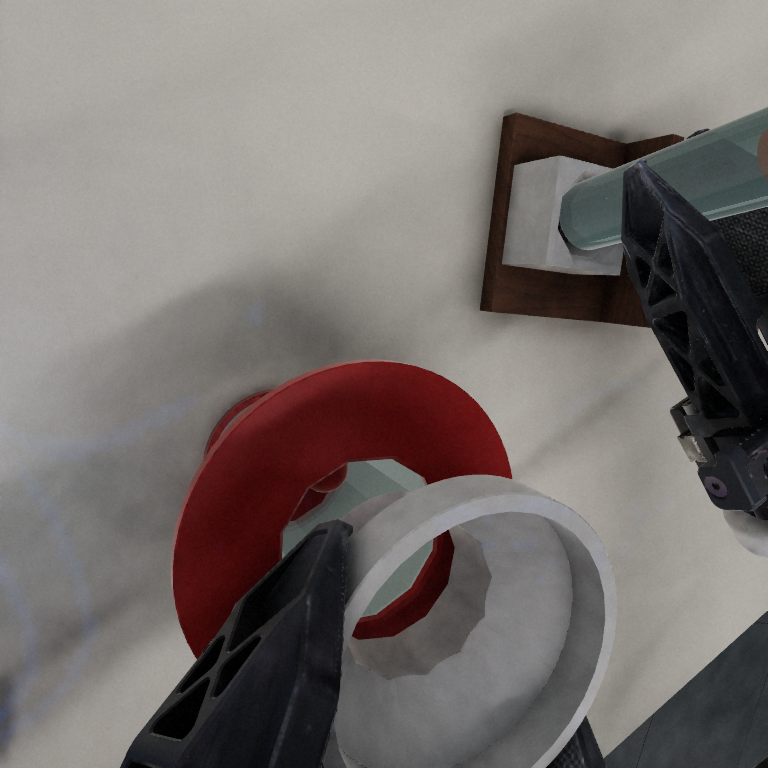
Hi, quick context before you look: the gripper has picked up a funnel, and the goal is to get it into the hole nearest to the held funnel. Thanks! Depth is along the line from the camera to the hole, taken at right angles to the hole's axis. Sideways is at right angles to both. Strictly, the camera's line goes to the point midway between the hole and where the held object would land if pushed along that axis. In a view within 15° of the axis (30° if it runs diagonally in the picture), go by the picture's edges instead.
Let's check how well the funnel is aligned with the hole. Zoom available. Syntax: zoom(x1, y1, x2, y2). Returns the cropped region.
zoom(120, 380, 500, 760)
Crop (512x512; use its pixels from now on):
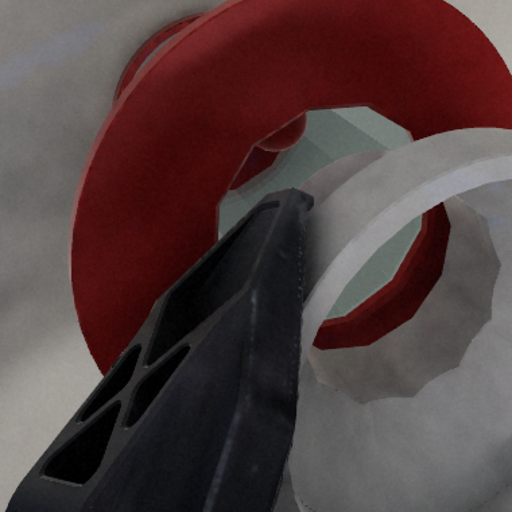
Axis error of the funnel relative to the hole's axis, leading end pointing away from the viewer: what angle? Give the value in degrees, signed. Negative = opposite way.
1
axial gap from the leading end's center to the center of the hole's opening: 7.5 mm
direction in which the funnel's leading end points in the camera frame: [-0.43, -0.17, 0.89]
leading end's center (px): (362, 254)
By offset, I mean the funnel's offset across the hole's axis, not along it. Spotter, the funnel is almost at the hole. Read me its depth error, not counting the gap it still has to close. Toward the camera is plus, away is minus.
-3.7 mm
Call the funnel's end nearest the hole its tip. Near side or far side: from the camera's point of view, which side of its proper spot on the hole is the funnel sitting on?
Far side
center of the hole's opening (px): (332, 223)
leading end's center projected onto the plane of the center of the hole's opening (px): (343, 235)
